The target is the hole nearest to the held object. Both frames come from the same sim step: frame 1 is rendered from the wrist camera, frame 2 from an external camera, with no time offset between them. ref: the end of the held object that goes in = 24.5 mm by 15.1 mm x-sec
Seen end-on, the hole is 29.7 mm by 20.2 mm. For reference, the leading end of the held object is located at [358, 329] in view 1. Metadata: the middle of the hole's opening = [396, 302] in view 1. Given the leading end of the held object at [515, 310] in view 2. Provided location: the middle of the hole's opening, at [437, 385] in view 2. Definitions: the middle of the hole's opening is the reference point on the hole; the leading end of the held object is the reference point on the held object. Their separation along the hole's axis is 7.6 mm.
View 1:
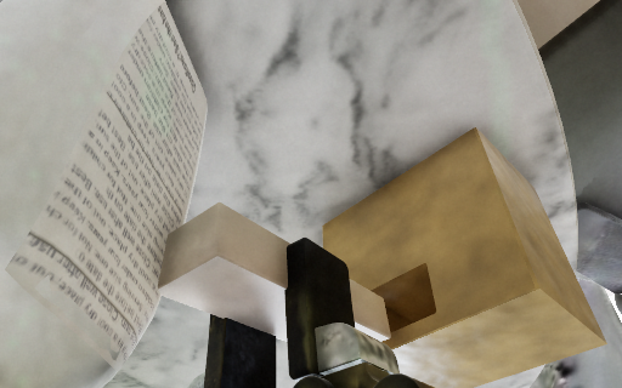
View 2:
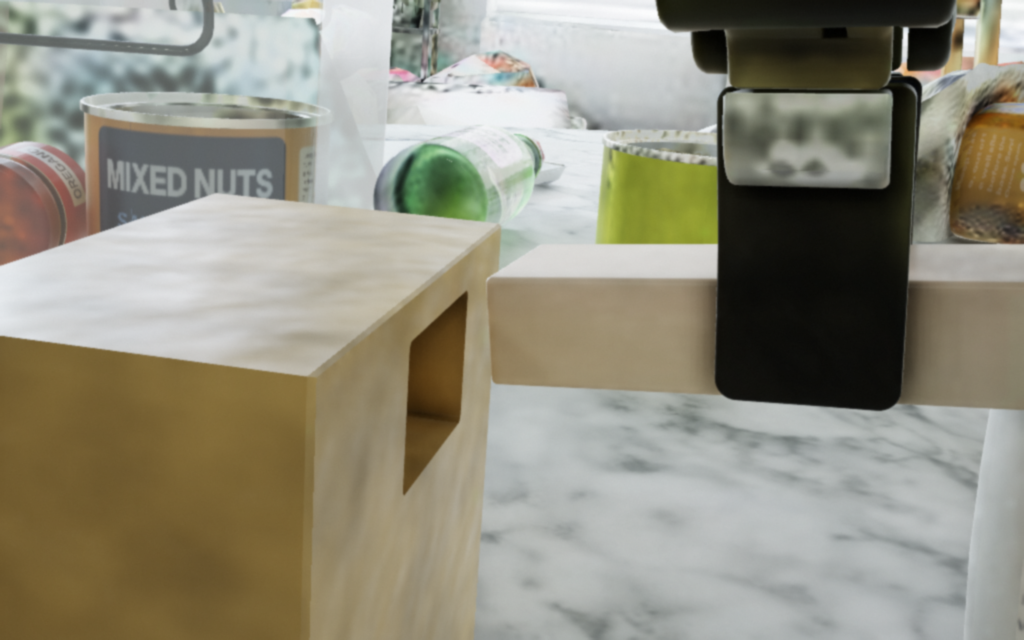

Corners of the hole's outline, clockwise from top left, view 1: [363, 294], [426, 261], [436, 312], [367, 343]
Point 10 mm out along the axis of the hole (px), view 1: [378, 292]
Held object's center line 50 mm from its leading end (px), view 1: [259, 282]
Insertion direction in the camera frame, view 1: [0.71, 0.49, 0.50]
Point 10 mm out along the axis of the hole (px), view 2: [510, 395]
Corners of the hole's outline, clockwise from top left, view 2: [409, 342], [468, 288], [460, 421], [402, 498]
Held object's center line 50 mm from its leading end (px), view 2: [886, 319]
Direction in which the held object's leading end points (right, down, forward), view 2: [-0.95, -0.03, 0.32]
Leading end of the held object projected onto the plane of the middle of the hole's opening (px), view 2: [463, 304]
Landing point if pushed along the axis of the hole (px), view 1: [372, 336]

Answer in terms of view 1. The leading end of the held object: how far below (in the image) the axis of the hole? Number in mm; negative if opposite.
14.6

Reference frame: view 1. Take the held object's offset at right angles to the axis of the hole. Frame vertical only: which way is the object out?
Toward the bottom

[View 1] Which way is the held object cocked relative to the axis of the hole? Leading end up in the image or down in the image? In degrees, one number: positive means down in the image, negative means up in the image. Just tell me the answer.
-1

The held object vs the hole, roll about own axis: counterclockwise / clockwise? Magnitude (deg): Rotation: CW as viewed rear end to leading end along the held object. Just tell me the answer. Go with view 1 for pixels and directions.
0°

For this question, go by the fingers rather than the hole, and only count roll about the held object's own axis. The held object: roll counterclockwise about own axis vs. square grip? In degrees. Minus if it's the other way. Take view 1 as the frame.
1

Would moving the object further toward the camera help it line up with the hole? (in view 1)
Yes

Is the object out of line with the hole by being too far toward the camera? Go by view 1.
No

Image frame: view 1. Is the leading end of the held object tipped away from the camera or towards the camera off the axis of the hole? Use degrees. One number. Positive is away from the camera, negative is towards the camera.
10

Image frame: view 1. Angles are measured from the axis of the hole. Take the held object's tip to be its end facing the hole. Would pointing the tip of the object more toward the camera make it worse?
No
